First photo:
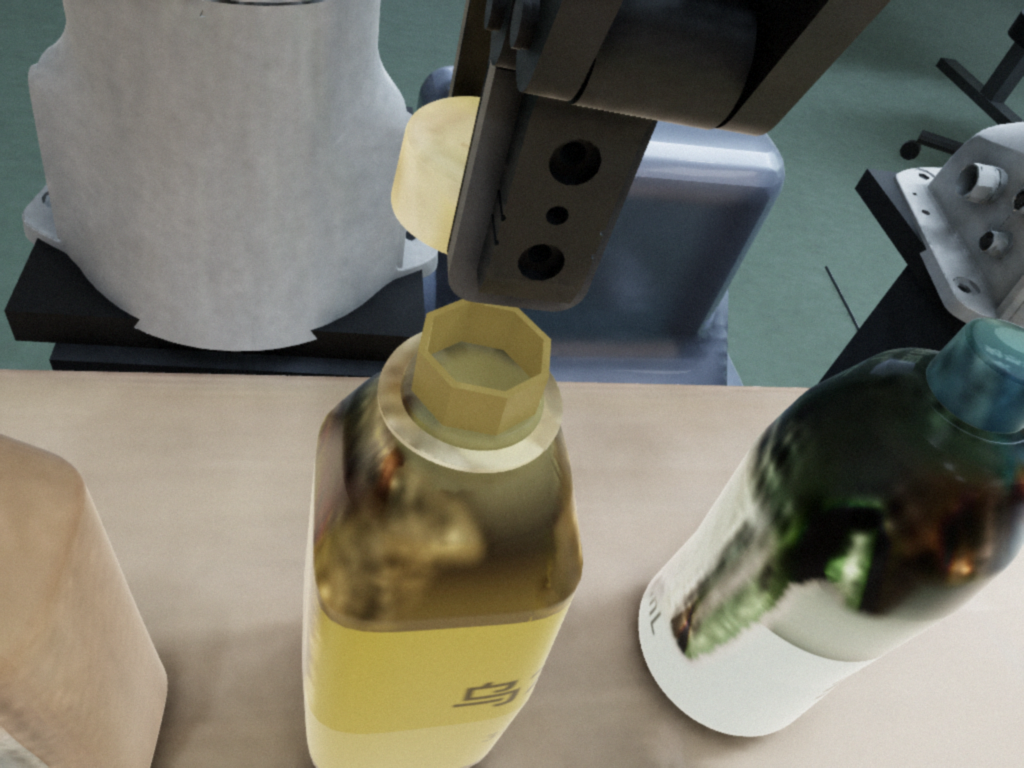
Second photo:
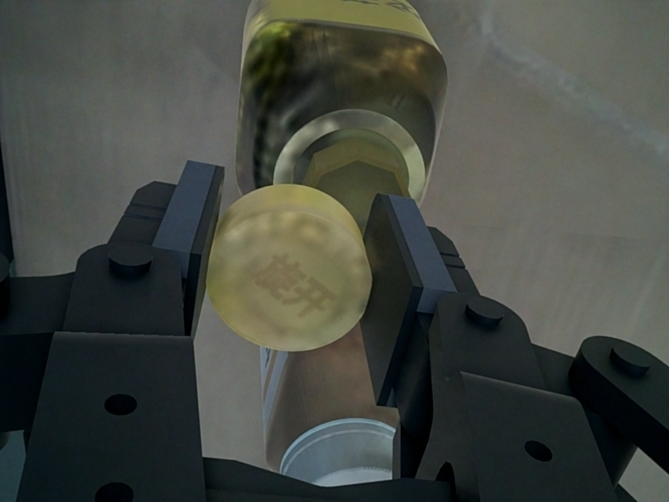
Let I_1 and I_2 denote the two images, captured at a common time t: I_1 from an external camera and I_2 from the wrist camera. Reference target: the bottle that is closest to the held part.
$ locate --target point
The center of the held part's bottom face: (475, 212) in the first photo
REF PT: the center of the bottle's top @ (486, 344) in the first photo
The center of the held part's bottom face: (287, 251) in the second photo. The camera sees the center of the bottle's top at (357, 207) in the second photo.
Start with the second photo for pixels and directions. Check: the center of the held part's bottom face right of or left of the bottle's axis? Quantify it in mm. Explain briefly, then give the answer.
Leading end at (287, 251), bottle at (357, 207)
Gap along the axis ≈ 17.0 mm
Pushed straight on, it lands at (286, 213)
Its miss has a component of 71.0 px left
Scale that way ≈ 4.57 px/mm
Offset = 71.0 / 4.57 = 15.5 mm
Answer: 15.5 mm left
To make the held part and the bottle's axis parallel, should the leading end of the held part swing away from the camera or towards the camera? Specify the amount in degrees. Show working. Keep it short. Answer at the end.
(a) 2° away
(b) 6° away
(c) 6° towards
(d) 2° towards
Leading end at (287, 251)
10 mm back along its center line: (286, 277)
If it were straight, that would be at (287, 278)
The difference has a component of 1.5 px towards the camera
At about 4.68 px/mm, that's 1.5 / 4.68 = 0.3 mm
Its back end leans asin(0.3 / 10) = 2° that way, so its leading end points away from the camera
Answer: d
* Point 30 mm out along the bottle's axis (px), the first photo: (523, 204)
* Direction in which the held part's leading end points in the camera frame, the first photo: [-0.23, 0.67, 0.70]
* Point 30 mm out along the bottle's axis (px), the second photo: (374, 279)
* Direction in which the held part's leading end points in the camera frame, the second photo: [-0.05, -0.46, 0.88]
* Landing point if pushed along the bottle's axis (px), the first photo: (459, 285)
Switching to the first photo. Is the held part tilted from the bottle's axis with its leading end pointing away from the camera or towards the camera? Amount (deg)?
2° towards
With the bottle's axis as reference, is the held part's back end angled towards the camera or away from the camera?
Away
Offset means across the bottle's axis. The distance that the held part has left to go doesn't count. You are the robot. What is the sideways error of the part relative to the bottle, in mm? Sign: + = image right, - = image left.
-7.1 mm
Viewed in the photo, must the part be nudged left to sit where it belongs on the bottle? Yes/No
No
